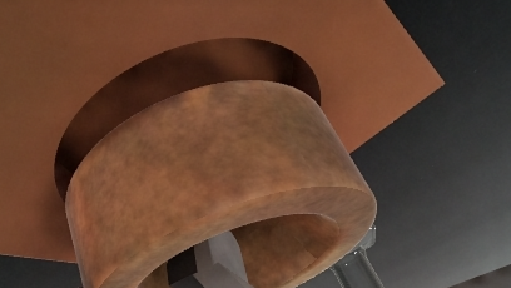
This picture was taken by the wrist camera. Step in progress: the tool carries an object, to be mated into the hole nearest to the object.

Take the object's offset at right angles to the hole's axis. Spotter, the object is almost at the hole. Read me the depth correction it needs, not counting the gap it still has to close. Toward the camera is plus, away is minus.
+4.3 mm
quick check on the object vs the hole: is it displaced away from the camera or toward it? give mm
away from the camera, 4.3 mm
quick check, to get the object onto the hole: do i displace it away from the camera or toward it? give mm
toward the camera, 4.3 mm
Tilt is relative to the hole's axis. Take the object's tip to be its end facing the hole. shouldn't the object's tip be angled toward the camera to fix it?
no
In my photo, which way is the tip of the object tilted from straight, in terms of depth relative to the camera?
Toward the camera
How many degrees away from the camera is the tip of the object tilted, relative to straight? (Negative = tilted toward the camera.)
-2°
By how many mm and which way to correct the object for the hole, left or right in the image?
1.2 mm right
